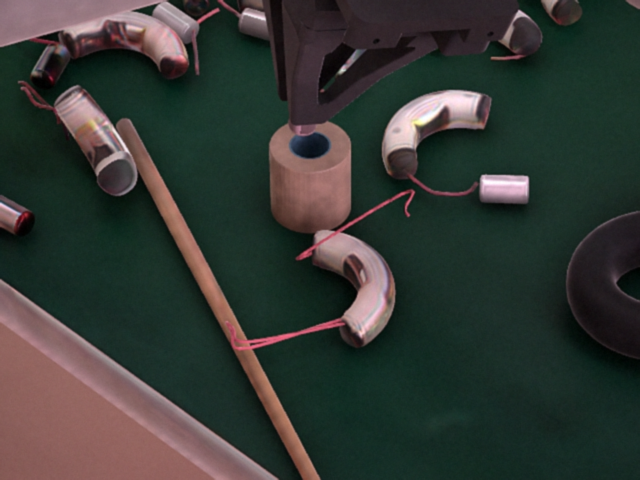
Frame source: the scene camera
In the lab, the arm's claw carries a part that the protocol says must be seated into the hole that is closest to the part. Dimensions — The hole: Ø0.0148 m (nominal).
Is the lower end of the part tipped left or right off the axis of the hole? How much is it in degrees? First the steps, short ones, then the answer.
Lower end at [302, 126]
10 mm back along its center line: [304, 109]
If it were straight, that would be at [301, 106]
The difference has a component of 2.2 px right
At about 2.64 px/mm, that's 2.2 / 2.64 = 0.8 mm
Its upper end leans asin(0.8 / 10) = 5° that way, so its lower end points left
Answer: 5° left
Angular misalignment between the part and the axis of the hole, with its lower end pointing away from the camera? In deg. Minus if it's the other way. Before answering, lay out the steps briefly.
If it were straight, the part would be seen about 49° from end-on
It's seen about 41° from end-on
Its upper end leans 49 - 41 = 8° closer to the camera, so its lower end points farther from the camera
Answer: 8
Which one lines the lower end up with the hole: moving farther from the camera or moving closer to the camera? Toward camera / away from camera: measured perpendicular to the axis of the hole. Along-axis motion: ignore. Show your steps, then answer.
Lower end at [302, 126], hole at [310, 145]
Gap along the axis ≈ 10.5 mm
Pushed straight in, it lands at [302, 147]
Its miss has a component of 2.1 px closer to the camera
Scale that way ≈ 1.72 px/mm
Offset = 2.1 / 1.72 = 1.2 mm
Answer: farther
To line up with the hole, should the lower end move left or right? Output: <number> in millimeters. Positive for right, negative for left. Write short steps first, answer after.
Lower end at [302, 126], hole at [310, 145]
Gap along the axis ≈ 10.5 mm
Pushed straight in, it lands at [302, 147]
Its miss has a component of 7.5 px left
Scale that way ≈ 2.6 px/mm
Offset = 7.5 / 2.6 = 2.9 mm
Answer: 2.9
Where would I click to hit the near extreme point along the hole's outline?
[310, 158]
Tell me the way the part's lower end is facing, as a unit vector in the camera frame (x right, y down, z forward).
[-0.08, 0.62, 0.78]
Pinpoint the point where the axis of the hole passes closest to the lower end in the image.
[309, 124]
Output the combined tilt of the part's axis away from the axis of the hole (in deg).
9
